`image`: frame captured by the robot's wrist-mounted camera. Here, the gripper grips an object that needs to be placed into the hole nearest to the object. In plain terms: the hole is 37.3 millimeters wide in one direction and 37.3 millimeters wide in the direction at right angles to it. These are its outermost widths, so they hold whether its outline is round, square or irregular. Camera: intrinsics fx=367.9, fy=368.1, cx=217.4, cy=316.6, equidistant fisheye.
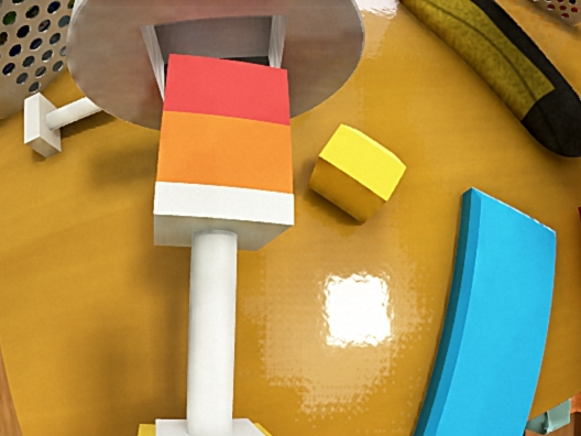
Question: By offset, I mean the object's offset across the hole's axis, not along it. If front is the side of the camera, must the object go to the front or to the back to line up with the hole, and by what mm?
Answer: To the front, 8 mm.
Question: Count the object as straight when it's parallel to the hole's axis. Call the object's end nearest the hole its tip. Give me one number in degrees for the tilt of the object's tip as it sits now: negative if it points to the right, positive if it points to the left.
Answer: -6°
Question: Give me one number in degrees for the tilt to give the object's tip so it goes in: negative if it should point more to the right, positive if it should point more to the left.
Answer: +6°
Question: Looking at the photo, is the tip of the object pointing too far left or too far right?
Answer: It's pointing too far right.
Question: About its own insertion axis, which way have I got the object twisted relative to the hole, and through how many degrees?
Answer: Clockwise, through 12 degrees.
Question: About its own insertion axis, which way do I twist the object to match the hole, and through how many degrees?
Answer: Counterclockwise, through 12 degrees.
